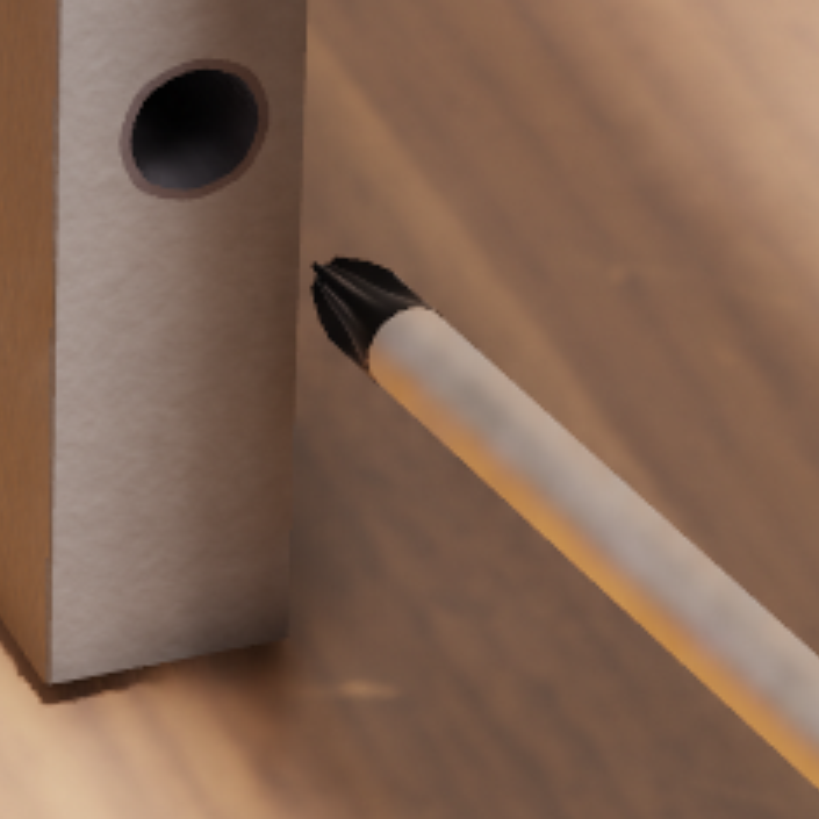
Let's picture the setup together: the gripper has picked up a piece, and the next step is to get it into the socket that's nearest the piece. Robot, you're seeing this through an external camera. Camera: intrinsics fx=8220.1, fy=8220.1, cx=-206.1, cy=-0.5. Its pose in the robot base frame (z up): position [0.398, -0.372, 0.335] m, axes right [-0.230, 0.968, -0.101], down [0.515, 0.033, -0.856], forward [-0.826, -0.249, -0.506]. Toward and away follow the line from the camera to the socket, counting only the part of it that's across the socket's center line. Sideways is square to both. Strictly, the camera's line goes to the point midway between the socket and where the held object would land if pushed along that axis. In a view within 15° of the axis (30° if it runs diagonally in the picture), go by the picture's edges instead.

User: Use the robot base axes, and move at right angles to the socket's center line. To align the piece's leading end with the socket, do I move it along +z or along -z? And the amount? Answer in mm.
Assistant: +z, 8 mm
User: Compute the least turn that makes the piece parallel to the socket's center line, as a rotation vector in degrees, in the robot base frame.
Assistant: [0, 0, -7]
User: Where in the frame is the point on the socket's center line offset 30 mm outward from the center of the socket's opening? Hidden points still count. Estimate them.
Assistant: [363, 346]
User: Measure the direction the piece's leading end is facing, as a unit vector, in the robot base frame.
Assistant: [-0.77, -0.64, 0.01]
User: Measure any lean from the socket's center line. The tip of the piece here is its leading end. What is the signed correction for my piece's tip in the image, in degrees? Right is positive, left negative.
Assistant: 6°
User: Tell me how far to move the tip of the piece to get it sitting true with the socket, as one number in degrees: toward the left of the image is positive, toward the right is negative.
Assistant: -6°
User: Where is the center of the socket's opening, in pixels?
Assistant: [194, 129]
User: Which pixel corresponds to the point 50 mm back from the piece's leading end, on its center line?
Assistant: [719, 634]
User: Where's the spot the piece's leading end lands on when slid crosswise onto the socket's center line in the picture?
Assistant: [247, 198]
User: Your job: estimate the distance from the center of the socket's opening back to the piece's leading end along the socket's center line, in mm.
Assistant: 10 mm
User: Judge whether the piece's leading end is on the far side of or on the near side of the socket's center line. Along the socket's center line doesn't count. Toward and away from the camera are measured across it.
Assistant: Far side
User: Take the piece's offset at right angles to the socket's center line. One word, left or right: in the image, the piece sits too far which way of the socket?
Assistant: right
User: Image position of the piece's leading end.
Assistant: [325, 273]
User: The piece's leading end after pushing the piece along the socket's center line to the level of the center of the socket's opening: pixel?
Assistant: [271, 204]
